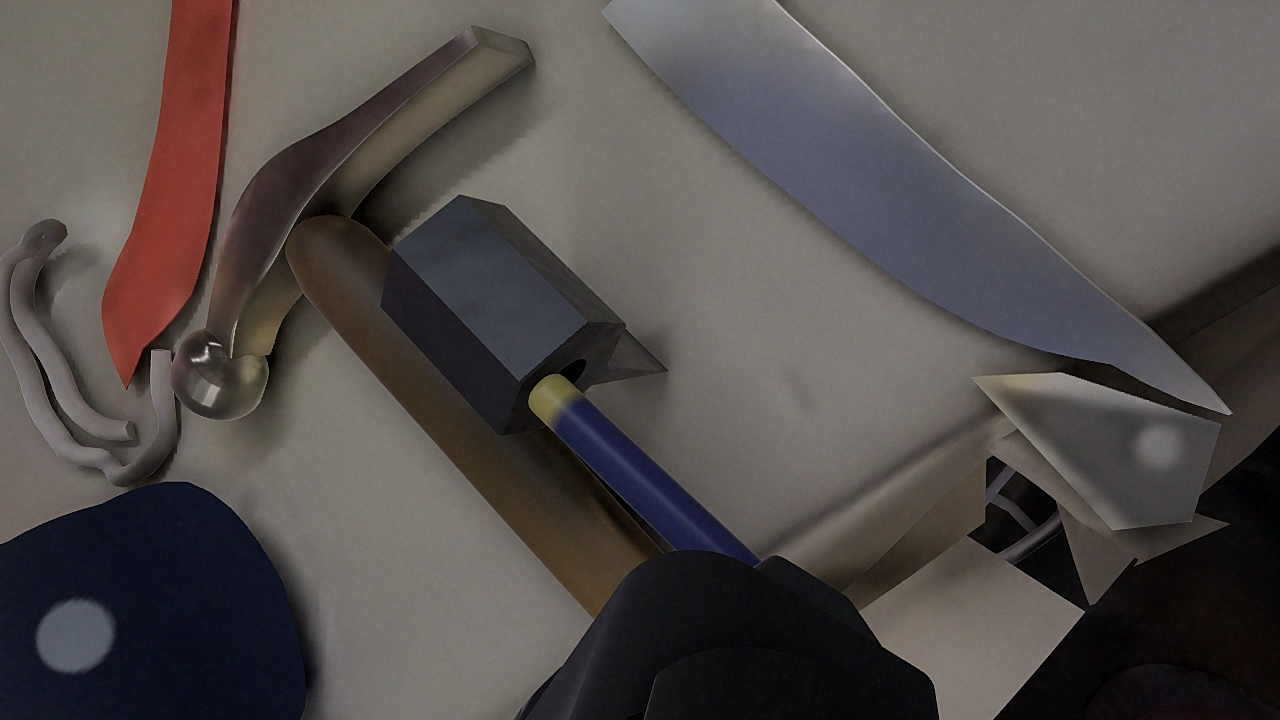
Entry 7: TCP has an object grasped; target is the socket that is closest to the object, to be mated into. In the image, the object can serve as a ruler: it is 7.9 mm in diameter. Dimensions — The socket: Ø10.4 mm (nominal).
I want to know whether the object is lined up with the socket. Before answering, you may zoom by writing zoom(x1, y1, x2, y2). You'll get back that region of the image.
zoom(400, 310, 650, 560)
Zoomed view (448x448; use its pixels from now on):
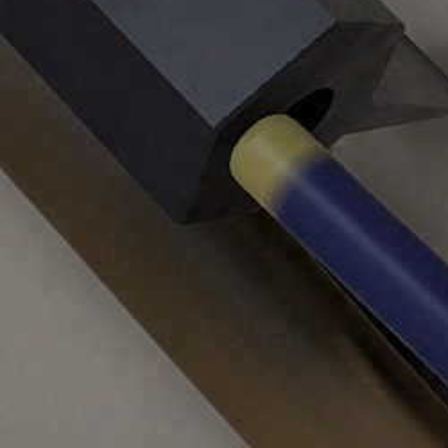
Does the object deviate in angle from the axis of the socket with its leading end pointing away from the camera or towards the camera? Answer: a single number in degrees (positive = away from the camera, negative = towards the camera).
5
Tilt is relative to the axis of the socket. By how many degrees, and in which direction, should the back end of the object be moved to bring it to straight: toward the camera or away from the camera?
5°, away from the camera
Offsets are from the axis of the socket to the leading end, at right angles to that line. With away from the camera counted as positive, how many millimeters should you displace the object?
9.7 mm
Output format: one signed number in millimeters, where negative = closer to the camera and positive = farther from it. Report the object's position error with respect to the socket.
-9.7
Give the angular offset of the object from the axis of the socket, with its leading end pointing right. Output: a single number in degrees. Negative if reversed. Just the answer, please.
-3
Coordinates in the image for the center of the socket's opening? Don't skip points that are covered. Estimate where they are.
(295, 125)
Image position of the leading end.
(256, 141)
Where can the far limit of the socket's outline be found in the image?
(306, 137)
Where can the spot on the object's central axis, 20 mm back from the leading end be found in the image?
(401, 279)
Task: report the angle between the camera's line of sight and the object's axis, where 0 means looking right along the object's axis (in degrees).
65 degrees
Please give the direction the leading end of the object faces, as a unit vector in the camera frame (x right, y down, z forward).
[-0.70, -0.62, 0.37]
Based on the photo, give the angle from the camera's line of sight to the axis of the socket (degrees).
71 degrees
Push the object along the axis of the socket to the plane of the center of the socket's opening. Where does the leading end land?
(244, 129)
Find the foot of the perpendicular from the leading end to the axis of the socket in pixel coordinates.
(306, 136)
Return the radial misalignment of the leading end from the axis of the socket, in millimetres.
10.4 mm
